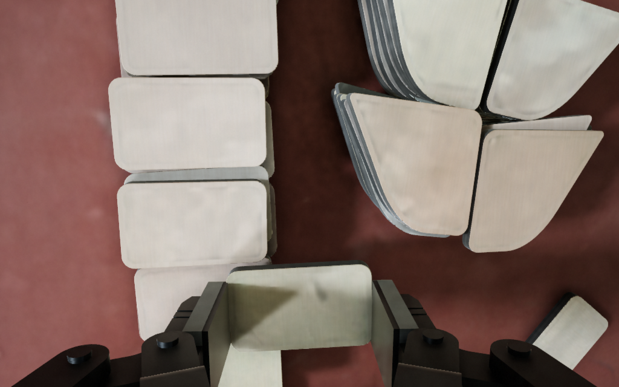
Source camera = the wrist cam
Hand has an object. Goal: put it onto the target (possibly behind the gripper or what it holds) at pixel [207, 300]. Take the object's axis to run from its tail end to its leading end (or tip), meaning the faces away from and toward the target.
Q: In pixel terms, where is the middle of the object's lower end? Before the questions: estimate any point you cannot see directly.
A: x=300, y=303
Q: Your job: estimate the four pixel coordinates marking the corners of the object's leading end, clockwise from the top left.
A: x=227, y=266, x=369, y=259, x=371, y=337, x=233, y=346
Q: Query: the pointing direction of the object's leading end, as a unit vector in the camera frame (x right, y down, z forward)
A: [-0.03, -0.17, 0.98]
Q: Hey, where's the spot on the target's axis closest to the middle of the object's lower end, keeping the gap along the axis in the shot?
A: x=206, y=316
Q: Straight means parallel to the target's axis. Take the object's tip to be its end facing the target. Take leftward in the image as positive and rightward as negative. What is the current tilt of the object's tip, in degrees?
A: -9°
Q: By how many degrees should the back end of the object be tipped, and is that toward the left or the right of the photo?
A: 9°, toward the right.
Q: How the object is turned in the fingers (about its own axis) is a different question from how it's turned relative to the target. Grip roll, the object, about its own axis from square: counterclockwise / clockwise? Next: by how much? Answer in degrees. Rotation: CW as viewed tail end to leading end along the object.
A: 3° counterclockwise
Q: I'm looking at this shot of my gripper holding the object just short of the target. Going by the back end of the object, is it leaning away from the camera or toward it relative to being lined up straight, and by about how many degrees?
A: Toward the camera, 2°
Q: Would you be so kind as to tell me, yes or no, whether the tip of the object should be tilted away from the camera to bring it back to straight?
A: No
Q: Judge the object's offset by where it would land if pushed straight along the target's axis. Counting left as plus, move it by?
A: 31.6 mm
